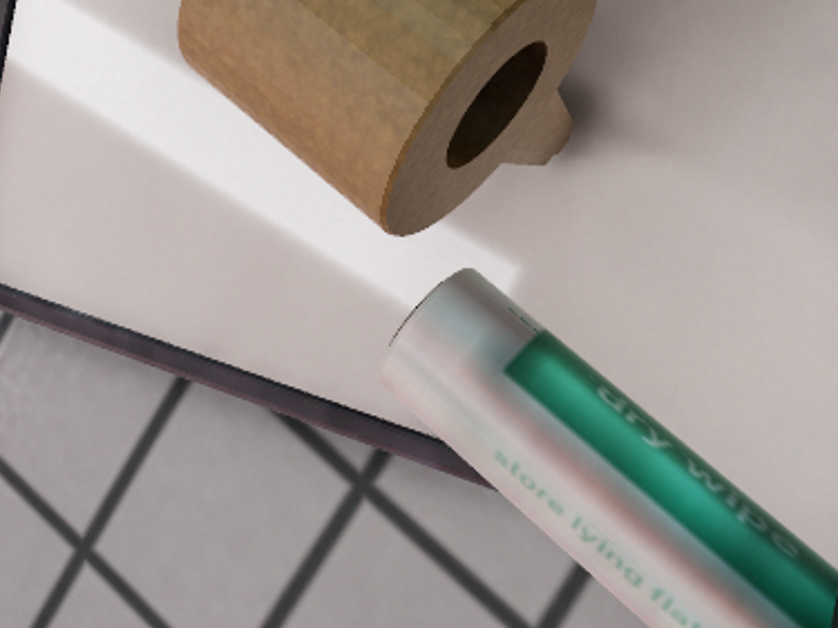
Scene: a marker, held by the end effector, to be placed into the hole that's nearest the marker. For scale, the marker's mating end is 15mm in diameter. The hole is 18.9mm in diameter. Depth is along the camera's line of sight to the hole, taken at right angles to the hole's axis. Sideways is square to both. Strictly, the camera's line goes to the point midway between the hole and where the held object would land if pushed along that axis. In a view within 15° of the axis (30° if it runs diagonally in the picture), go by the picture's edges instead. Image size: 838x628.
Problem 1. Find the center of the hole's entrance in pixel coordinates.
(497, 105)
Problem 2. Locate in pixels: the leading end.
(420, 319)
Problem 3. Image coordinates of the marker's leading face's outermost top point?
(466, 261)
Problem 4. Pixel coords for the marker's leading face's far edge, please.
(435, 323)
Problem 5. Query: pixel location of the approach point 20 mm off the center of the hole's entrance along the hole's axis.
(629, 206)
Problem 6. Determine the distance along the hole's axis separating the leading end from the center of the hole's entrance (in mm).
11.7 mm
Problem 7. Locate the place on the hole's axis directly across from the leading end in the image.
(573, 163)
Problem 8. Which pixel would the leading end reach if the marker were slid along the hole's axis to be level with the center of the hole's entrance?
(340, 249)
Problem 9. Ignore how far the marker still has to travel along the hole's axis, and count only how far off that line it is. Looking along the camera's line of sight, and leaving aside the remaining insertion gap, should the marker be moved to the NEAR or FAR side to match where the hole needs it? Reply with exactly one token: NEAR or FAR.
FAR
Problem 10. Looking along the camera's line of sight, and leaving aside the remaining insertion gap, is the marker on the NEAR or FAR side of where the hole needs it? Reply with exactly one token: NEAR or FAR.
NEAR
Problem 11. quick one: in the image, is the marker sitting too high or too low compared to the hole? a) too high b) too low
b
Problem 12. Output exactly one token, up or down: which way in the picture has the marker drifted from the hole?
down
